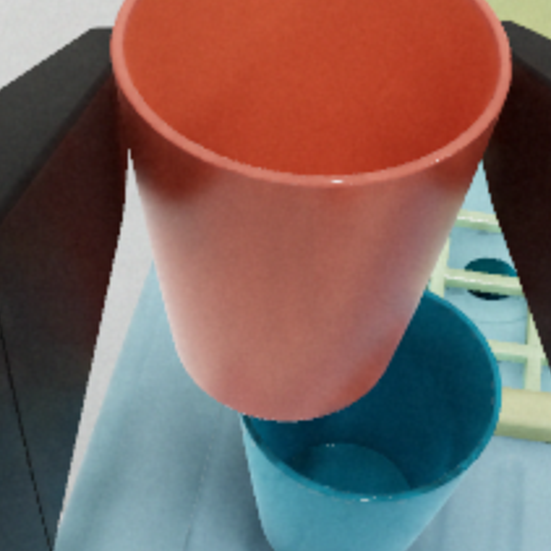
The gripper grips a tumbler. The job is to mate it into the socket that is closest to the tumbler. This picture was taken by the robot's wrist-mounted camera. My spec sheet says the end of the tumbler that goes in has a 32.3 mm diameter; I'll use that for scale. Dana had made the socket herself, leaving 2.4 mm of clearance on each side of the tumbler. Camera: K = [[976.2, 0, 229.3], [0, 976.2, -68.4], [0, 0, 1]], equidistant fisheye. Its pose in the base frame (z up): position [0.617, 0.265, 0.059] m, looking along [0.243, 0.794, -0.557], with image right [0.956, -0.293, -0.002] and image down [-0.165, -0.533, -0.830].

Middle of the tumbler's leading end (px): (284, 327)
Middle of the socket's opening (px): (370, 381)
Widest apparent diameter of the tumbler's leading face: 223 px
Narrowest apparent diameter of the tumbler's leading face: 180 px
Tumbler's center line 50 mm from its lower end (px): (311, 57)
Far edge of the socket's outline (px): (381, 282)
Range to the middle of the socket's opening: 15.3 cm
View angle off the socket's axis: 31°
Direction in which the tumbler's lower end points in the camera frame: [-0.02, 0.84, 0.55]
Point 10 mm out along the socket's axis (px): (378, 347)
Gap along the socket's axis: 15.9 mm
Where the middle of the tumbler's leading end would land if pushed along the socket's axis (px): (280, 383)
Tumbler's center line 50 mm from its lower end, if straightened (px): (302, 60)
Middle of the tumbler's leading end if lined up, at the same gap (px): (383, 325)

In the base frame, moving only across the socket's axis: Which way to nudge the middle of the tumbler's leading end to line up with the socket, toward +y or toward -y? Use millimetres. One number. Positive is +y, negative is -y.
-4.2

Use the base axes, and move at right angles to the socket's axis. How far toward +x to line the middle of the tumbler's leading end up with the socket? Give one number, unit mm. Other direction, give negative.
13.1

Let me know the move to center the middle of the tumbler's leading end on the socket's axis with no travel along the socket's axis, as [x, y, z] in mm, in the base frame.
[13.1, -4.2, 0.0]

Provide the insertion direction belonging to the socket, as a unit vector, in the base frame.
[0.00, 0.00, -1.00]
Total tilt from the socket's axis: 1°
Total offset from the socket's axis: 13.8 mm
